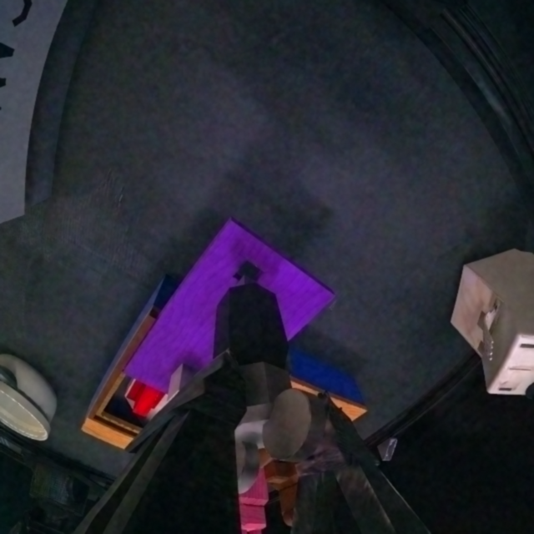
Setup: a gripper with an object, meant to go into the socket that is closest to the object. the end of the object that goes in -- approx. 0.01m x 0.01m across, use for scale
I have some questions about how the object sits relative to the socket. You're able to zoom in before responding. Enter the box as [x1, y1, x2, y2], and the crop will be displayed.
[200, 260, 300, 360]
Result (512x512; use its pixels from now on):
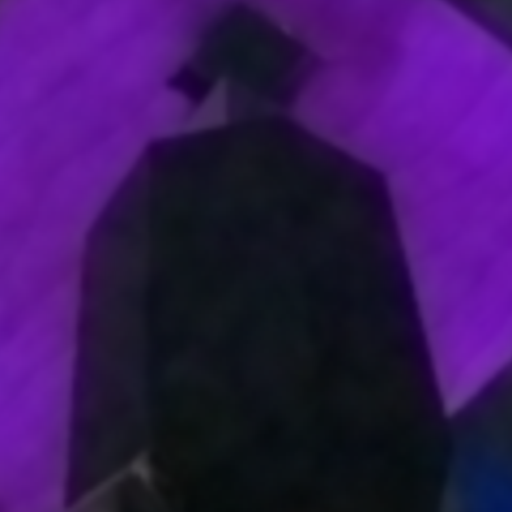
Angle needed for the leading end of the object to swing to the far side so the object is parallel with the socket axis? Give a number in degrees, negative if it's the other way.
-2
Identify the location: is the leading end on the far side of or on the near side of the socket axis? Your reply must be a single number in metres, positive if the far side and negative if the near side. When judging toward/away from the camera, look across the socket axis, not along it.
0.0044
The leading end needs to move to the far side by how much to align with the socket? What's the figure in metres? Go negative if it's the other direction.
-0.0044
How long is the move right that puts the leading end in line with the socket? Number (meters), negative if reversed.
0.0017
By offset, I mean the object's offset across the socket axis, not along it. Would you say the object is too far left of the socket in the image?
Yes
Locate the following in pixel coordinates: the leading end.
[235, 118]
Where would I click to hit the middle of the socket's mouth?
[248, 73]
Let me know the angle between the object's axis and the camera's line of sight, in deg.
29
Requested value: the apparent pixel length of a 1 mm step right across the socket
10.0
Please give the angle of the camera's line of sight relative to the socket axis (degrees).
29
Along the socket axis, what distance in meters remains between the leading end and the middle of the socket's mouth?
0.0011 m
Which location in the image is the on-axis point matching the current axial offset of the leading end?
[249, 78]
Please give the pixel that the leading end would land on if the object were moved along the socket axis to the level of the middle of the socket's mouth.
[234, 113]
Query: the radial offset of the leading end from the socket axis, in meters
0.0048
